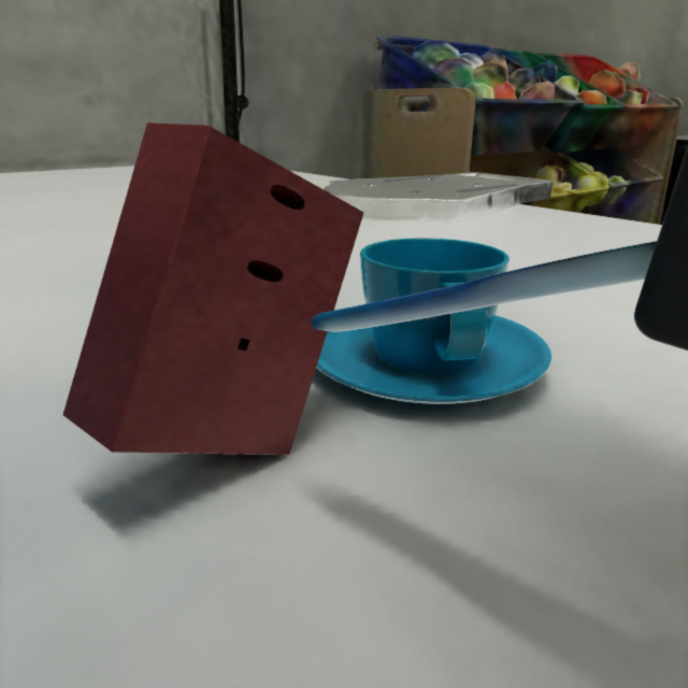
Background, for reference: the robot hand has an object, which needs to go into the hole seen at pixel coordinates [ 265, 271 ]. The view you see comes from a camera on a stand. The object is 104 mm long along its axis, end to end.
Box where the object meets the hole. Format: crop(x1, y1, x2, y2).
crop(220, 240, 490, 510)
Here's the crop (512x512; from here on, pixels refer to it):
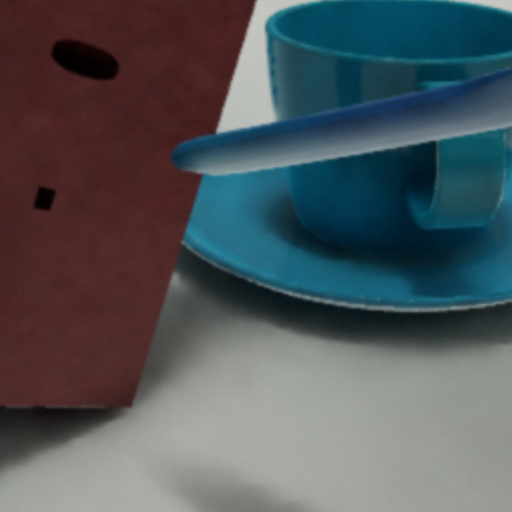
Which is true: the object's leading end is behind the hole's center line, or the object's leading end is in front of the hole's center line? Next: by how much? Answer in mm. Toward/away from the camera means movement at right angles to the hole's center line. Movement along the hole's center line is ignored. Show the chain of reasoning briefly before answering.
Leading end at (182, 162), hole at (86, 60)
Gap along the axis ≈ 21.1 mm
Pushed straight in, it lands at (76, 127)
Its miss has a component of 9.7 px away from the viewer
Scale that way ≈ 5.34 px/mm
Offset = 9.7 / 5.34 = 1.8 mm
Answer: Behind, 1.8 mm
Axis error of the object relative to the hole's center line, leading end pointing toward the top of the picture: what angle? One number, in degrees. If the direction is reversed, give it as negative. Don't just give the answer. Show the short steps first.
Leading end at (182, 162)
30 mm back along its center line: (368, 127)
If it were straight, that would be at (369, 225)
The difference has a component of 92.9 px toward the top of the picture
At about 8.94 px/mm, that's 92.9 / 8.94 = 10.4 mm
Its back end leans asin(10.4 / 30) = 20° that way, so its leading end points toward the bottom of the picture
Answer: -20
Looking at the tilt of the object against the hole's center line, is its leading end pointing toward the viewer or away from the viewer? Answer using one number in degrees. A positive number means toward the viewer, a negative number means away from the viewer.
-6
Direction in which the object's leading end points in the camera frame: [-0.72, 0.11, 0.68]
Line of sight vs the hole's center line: 42°
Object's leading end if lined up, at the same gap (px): (194, 89)
